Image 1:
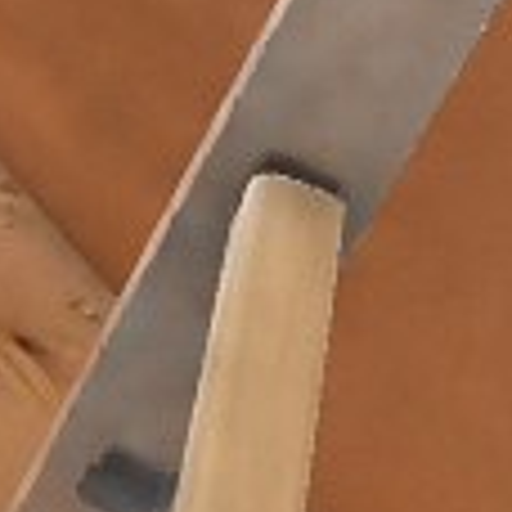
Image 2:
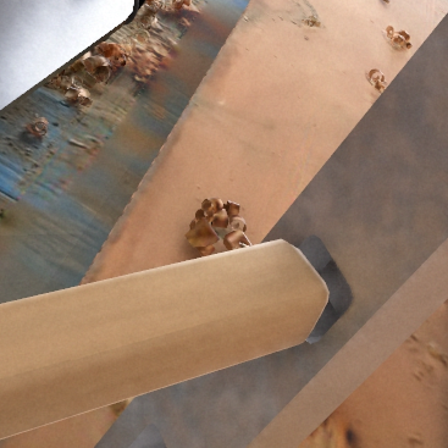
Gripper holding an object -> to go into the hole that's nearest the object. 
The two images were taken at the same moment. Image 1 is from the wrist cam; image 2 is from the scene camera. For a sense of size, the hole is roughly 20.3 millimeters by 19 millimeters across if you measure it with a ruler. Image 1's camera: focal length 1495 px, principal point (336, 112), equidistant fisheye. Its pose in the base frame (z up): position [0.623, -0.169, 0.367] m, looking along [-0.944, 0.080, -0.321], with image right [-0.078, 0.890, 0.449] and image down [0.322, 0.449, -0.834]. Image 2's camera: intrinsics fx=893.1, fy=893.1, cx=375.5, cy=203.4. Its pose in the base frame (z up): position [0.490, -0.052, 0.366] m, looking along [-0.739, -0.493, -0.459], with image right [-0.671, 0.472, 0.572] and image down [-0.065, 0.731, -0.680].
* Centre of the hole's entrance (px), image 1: (289, 205)
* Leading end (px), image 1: (288, 211)
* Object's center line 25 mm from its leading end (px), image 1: (275, 289)
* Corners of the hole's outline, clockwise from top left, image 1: (266, 144), (356, 189), (312, 263), (223, 220)
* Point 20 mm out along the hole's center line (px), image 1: (284, 248)
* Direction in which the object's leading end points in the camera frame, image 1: [0.07, -0.53, 0.85]
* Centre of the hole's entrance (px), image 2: (312, 289)
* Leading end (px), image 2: (300, 288)
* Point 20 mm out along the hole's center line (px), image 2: (246, 294)
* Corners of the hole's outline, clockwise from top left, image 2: (314, 228), (357, 298), (310, 349), (270, 280)
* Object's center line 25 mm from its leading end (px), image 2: (207, 314)
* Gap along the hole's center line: 4 mm
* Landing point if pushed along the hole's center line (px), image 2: (312, 287)
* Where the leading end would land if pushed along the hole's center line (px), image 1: (289, 203)
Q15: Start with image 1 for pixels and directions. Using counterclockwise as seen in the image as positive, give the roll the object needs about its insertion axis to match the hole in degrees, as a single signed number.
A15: -6
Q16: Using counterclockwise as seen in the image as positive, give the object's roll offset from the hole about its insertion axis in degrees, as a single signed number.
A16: 6
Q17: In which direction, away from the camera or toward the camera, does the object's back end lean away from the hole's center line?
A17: Away
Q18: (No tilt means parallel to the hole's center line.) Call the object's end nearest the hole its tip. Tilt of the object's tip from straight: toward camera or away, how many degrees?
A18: Toward, 12°
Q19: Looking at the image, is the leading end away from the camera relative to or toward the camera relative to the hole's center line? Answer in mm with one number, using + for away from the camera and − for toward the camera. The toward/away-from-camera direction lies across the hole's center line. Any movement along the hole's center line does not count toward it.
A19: 0
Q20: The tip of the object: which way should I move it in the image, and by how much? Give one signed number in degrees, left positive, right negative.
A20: 2°
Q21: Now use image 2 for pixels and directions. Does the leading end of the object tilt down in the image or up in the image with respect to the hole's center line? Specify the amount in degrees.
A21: Up, 9 degrees
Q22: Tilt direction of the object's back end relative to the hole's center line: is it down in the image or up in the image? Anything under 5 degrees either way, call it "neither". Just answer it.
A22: Down
